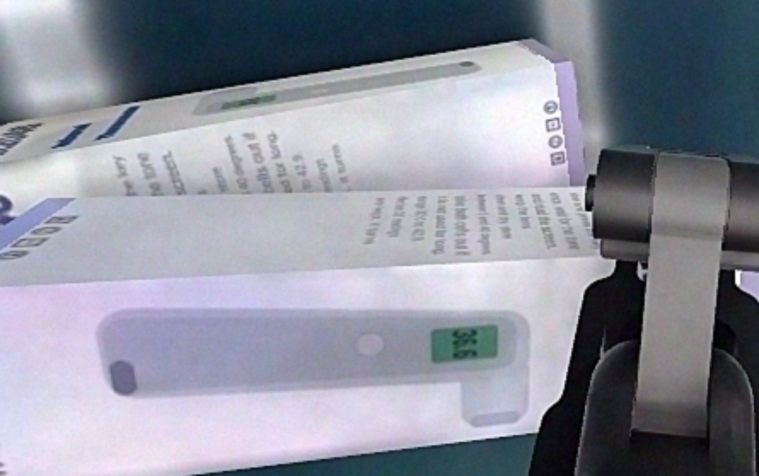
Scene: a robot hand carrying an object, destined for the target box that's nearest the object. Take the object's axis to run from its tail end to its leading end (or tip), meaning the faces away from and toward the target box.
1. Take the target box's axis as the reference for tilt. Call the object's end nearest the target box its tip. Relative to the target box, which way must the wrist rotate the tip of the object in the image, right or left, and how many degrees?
Left, 10 degrees
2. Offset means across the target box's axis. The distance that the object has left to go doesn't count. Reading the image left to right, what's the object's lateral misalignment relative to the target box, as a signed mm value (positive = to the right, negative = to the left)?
+24 mm
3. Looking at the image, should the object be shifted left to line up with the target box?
Yes
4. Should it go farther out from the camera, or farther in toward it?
Farther in toward the camera, 19 mm.
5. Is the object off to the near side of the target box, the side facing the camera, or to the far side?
far
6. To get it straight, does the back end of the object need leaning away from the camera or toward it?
Away from the camera
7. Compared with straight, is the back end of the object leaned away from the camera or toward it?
Toward the camera
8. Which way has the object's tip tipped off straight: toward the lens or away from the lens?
Away from the lens, by 2°.
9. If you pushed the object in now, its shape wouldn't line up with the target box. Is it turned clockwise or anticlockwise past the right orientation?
It's turned clockwise past it.
